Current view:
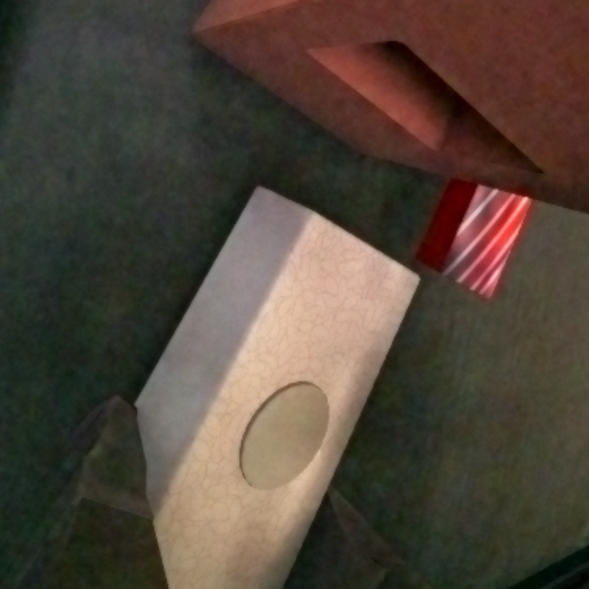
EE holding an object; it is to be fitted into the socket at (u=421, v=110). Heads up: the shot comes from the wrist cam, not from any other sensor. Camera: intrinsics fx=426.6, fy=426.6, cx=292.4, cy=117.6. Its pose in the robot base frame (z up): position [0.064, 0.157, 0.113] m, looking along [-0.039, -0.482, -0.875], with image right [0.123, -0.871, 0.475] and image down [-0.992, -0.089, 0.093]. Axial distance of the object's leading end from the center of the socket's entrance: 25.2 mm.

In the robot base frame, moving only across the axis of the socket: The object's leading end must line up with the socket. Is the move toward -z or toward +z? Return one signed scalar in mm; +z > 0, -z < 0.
+19.9
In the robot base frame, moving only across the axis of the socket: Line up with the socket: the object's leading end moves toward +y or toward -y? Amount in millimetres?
11.2 mm +y
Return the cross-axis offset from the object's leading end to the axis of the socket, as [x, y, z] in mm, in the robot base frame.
[5.1, 11.2, 19.9]
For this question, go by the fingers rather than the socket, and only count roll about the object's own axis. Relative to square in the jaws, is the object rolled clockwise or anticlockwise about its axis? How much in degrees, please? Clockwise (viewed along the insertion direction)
5.4° clockwise
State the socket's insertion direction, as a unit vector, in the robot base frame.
[0.91, -0.42, 0.00]
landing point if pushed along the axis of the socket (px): (390, 130)
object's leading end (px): (340, 230)
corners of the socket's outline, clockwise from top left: (303, 49), (400, 40), (546, 174), (434, 151)
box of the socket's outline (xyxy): [303, 40, 546, 174]
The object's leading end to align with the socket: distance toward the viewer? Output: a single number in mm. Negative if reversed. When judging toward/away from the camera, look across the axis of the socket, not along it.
+23.1
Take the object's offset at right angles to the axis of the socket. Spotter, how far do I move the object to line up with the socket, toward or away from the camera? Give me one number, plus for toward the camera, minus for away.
+23.1 mm
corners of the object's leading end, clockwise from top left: (256, 183), (313, 210), (423, 277), (357, 244)
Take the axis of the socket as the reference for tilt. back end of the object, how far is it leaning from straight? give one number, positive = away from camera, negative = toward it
-3.0°
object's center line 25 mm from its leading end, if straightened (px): (285, 338)
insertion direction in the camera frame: [0.47, -0.86, 0.17]
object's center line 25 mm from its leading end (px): (284, 340)
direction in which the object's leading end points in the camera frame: [0.48, -0.85, 0.21]
